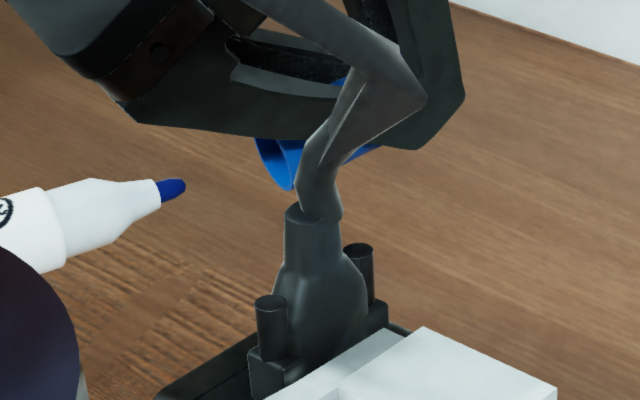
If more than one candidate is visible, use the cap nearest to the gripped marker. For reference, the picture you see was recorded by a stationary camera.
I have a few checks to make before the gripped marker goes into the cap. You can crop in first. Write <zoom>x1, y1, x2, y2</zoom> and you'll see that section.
<zoom>30, 30, 370, 370</zoom>
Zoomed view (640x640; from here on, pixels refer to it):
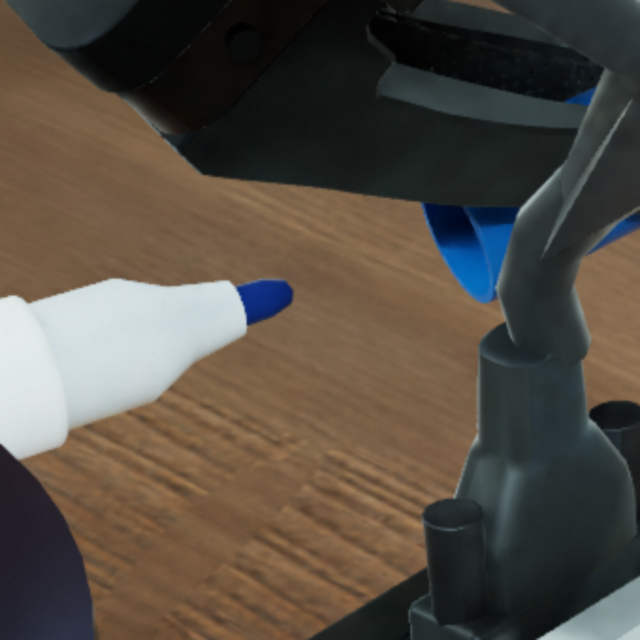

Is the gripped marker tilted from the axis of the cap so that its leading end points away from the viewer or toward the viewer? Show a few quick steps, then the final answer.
If it were straight, the gripped marker would be seen about 76° from end-on
It's seen about 71° from end-on
Its back end leans 76 - 71 = 5° toward the viewer, so its leading end points away from the viewer
So: Away

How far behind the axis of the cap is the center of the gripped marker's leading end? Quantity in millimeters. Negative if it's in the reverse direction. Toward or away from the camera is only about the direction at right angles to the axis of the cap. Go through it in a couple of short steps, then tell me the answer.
Leading end at [293, 290], cap at [455, 235]
Gap along the axis ≈ 16.9 mm
Pushed straight in, it lands at [439, 221]
Its miss has a component of 8.7 px away from the viewer
Scale that way ≈ 2.85 px/mm
Offset = 8.7 / 2.85 = 3.1 mm
So: 3.1

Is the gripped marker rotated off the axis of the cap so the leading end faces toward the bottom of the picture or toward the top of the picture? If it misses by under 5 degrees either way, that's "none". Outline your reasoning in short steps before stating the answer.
Leading end at [293, 290]
20 mm back along its center line: [109, 347]
If it were straight, that would be at [115, 374]
The difference has a component of 26.5 px toward the top of the picture
At about 10.17 px/mm, that's 26.5 / 10.17 = 2.6 mm
Its back end leans asin(2.6 / 20) = 7° that way, so its leading end points toward the bottom of the picture
So: Down
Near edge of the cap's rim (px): [473, 227]
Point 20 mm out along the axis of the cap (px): [281, 318]
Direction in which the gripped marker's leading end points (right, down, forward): [0.87, -0.29, 0.39]
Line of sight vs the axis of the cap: 73 degrees
